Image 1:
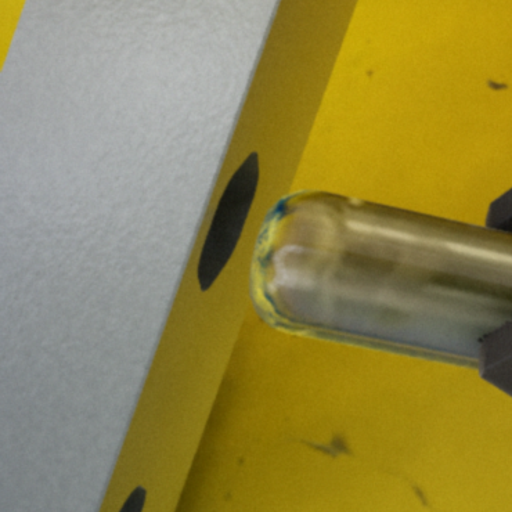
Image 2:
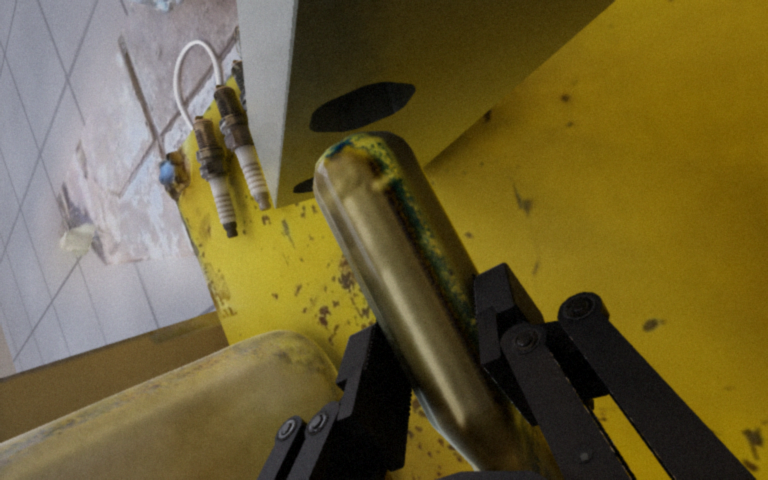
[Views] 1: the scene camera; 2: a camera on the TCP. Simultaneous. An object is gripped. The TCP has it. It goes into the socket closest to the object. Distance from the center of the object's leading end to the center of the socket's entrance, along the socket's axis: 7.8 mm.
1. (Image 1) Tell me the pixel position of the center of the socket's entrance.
[230, 221]
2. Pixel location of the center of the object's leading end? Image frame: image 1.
[255, 251]
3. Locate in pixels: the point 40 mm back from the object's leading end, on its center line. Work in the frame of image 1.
[458, 293]
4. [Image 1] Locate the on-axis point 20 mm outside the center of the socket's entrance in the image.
[325, 255]
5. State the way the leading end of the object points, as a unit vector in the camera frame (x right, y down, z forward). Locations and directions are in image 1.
[-0.97, -0.22, -0.13]
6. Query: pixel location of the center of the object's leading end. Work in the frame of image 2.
[347, 146]
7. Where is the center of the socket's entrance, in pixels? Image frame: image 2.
[362, 109]
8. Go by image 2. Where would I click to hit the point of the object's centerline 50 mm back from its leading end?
[437, 318]
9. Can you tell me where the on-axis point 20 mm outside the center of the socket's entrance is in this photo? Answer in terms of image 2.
[386, 181]
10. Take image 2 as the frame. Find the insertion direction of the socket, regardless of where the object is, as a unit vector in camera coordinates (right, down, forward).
[-0.32, -0.95, 0.05]
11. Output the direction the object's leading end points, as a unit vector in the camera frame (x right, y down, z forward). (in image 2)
[-0.45, -0.88, 0.14]
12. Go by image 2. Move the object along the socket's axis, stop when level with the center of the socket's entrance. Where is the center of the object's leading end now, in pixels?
[338, 118]
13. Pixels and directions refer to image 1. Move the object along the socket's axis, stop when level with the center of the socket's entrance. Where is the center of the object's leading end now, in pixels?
[217, 237]
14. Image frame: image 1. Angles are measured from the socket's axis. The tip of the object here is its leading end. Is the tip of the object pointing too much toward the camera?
Yes
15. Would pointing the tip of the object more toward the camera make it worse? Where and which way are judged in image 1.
Yes
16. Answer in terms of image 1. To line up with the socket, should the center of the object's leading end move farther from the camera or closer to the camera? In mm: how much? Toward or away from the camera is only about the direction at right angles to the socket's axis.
Farther, 5.5 mm
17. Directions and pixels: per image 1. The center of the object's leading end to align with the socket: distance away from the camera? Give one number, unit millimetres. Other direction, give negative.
+5.5
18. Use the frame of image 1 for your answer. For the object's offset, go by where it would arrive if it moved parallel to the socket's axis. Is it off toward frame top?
No
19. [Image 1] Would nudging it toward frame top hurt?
No
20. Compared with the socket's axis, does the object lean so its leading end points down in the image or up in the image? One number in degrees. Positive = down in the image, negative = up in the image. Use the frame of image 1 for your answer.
+8.1
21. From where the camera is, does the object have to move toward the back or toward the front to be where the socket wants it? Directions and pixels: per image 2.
front
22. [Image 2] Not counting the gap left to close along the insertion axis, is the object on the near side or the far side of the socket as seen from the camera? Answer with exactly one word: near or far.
far
